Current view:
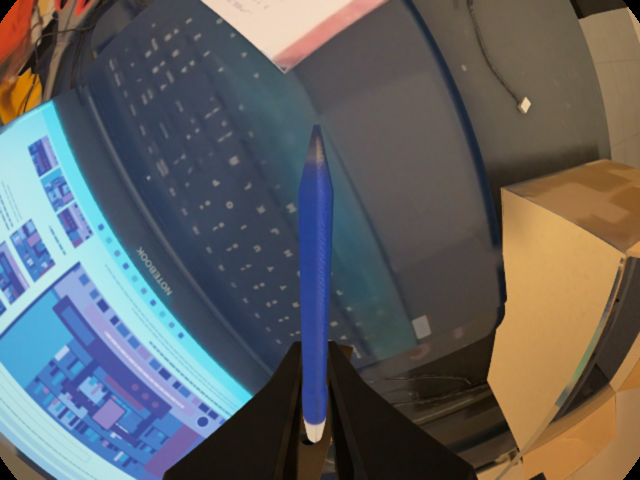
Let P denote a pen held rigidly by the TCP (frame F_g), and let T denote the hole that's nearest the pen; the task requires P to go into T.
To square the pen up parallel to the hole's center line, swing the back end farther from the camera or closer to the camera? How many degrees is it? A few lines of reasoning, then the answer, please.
Leading end at x=314, y=440
50 mm back along its center line: x=314, y=401
If it were straight, that would be at x=321, y=401
The difference has a component of 0.8 px closer to the camera
At about 1.68 px/mm, that's 0.8 / 1.68 = 0.5 mm
Its back end leans asin(0.5 / 50) = 1° that way, so its leading end points farther from the camera
Final answer: Farther, 1°
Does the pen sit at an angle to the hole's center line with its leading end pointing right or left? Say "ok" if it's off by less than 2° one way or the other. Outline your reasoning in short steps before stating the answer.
Leading end at x=314, y=440
50 mm back along its center line: x=314, y=401
If it were straight, that would be at x=321, y=401
The difference has a component of 6.7 px left
At about 2.11 px/mm, that's 6.7 / 2.11 = 3.2 mm
Its back end leans asin(3.2 / 50) = 4° that way, so its leading end points right
Final answer: Right
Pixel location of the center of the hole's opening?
x=308, y=438
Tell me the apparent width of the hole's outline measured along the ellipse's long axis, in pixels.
17 px
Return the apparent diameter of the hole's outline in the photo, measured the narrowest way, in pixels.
14 px
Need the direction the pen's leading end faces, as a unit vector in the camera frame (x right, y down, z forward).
[-0.01, 0.92, 0.40]
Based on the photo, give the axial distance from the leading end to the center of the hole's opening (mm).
0.3 mm
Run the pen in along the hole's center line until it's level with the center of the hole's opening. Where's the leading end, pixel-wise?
x=314, y=440
